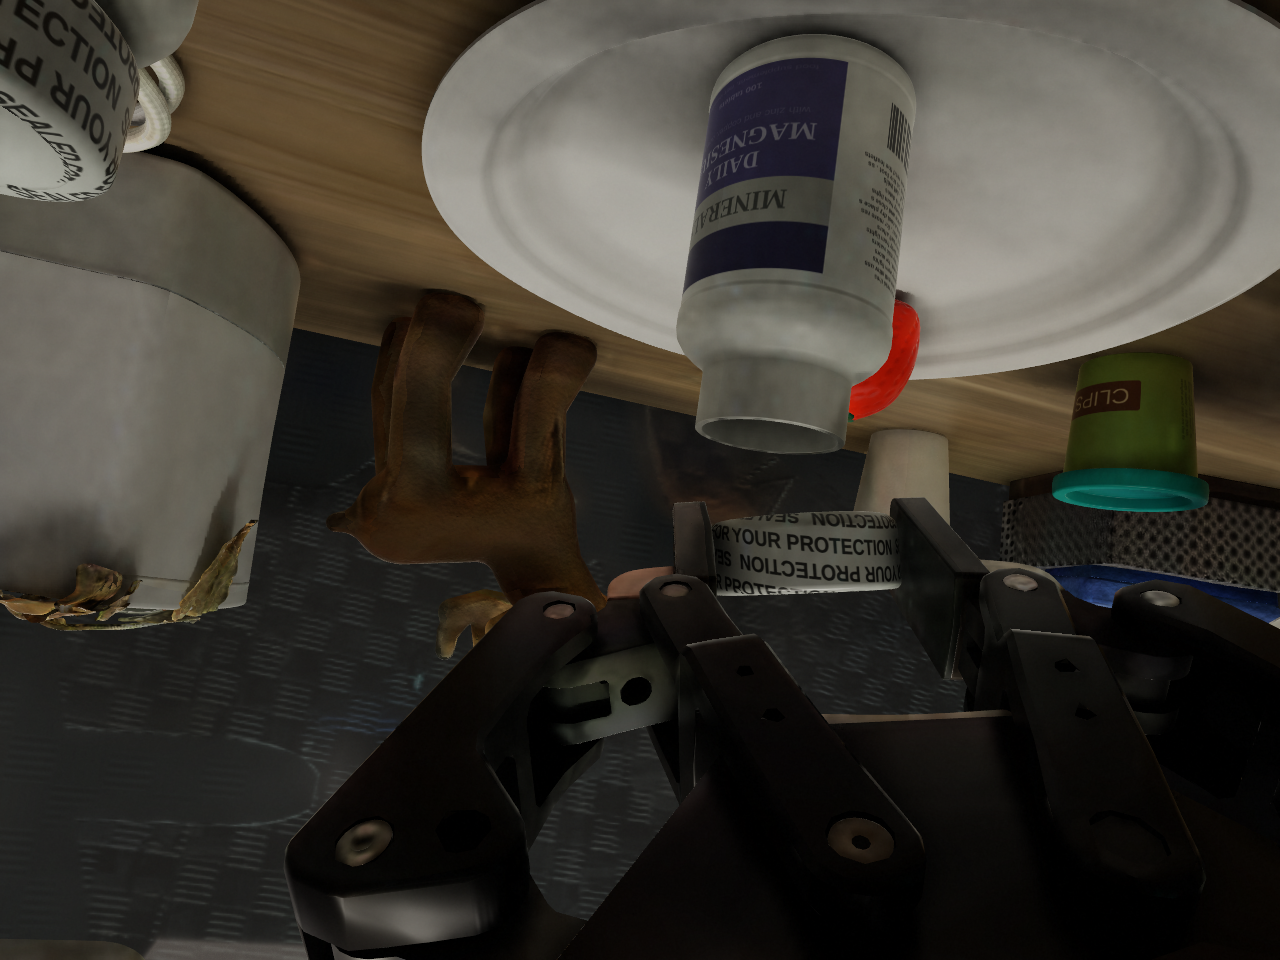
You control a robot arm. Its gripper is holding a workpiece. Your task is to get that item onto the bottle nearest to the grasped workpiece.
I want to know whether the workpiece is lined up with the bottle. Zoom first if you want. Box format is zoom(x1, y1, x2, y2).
zoom(660, 320, 1050, 710)
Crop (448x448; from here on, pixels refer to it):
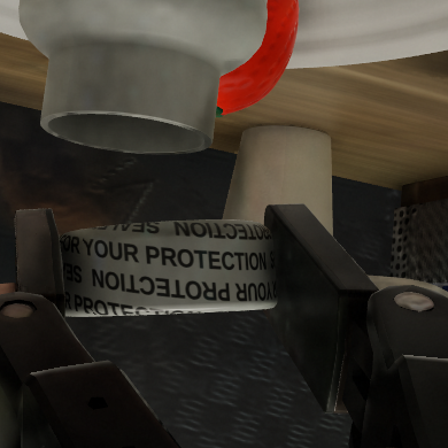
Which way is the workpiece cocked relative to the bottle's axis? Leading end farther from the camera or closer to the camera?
Closer
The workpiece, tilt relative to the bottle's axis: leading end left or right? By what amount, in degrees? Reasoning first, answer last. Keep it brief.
Leading end at x=159, y=229
10 mm back along its center line: x=163, y=283
If it were straight, that would be at x=152, y=283
The difference has a component of 10.4 px right
At about 5.54 px/mm, that's 10.4 / 5.54 = 1.9 mm
Its rear end leans asin(1.9 / 10) = 11° that way, so its leading end points left
=> 11° left
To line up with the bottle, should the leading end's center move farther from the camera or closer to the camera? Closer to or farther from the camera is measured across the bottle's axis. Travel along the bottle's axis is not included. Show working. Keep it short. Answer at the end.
Leading end at x=159, y=229, bottle at x=124, y=135
Gap along the axis ≈ 16.5 mm
Pushed straight on, it lands at x=170, y=143
Its miss has a component of 3.5 px farther from the camera
Scale that way ≈ 1.18 px/mm
Offset = 3.5 / 1.18 = 3.0 mm
=> Closer
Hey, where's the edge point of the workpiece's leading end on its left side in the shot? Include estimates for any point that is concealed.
x=54, y=235
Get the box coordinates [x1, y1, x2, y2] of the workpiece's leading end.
[55, 218, 268, 239]
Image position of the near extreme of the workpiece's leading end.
x=164, y=220
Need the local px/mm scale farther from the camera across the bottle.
1.2
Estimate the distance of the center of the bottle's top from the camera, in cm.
17.0 cm
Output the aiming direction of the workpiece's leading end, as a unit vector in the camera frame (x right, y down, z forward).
[-0.04, -0.99, 0.14]
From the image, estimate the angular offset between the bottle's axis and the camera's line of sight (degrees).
77
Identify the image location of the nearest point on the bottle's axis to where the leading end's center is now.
x=113, y=221
